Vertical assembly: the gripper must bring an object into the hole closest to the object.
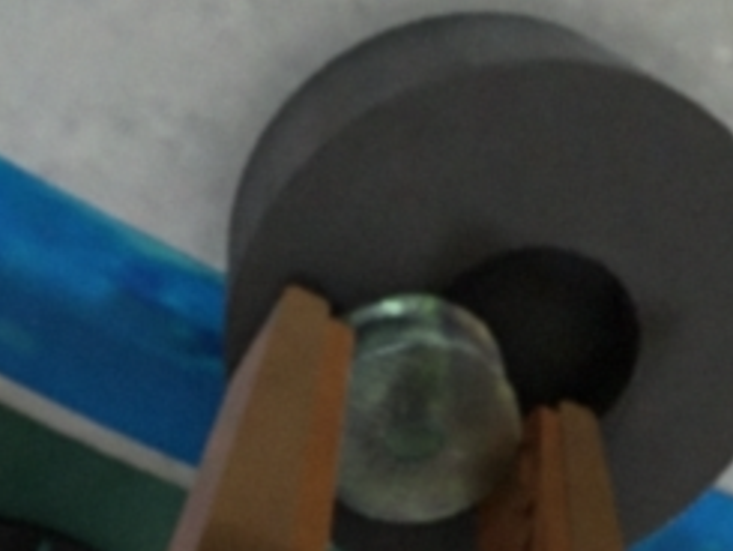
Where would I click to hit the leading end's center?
(404, 382)
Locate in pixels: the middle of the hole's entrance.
(528, 355)
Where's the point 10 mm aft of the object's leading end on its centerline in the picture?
(412, 433)
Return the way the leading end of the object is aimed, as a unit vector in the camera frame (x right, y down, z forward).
[-0.14, -0.21, 0.97]
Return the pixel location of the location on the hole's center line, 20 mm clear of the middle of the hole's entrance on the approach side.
(582, 452)
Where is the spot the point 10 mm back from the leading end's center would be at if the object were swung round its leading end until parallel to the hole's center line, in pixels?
(419, 431)
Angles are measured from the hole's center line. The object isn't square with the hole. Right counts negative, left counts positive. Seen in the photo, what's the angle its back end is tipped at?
3.5°
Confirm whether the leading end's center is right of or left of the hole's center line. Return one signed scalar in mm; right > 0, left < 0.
-13
